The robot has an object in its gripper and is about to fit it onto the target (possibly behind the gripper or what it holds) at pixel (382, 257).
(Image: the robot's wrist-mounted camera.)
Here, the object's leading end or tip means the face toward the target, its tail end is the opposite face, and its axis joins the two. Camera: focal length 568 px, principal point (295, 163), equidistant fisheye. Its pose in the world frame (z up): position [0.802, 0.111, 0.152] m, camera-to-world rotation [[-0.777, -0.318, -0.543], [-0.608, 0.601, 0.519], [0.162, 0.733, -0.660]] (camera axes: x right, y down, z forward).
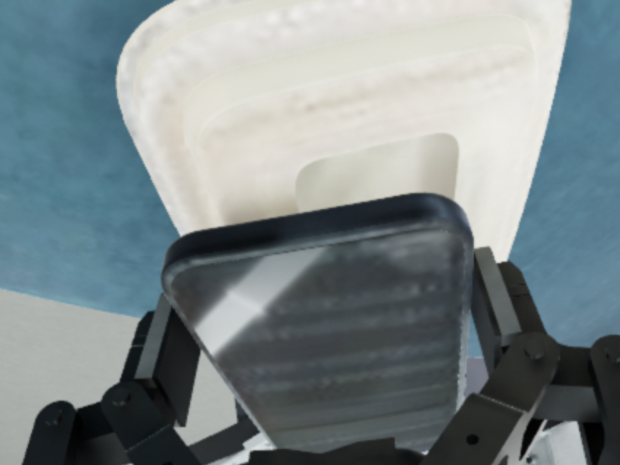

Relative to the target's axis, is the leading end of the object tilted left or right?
Right

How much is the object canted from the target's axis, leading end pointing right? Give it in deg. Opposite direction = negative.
7

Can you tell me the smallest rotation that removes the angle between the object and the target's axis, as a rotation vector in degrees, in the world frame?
[0, -10, 0]

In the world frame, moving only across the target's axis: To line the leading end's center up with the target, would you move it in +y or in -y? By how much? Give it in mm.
-y, 35.7 mm

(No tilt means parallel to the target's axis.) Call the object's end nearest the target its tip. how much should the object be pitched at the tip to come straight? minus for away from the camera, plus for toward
+8°

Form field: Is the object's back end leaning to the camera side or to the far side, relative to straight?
The back end leans 8° to the camera side.

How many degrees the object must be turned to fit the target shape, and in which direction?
3° clockwise

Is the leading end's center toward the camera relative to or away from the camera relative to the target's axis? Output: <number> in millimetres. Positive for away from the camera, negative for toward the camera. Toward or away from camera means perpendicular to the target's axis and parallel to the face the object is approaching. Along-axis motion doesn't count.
30.2

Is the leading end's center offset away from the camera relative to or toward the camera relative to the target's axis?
Away

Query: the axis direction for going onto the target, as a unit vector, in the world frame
[0.00, 0.00, -1.00]

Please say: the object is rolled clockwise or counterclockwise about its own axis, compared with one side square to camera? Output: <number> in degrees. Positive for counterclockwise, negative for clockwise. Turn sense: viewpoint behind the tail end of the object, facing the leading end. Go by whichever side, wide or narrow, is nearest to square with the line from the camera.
5
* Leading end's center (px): (348, 366)
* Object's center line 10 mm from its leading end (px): (350, 390)
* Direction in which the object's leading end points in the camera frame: [-0.02, -0.66, 0.75]

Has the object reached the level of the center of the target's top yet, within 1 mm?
No
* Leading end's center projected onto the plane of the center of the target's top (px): (335, 310)
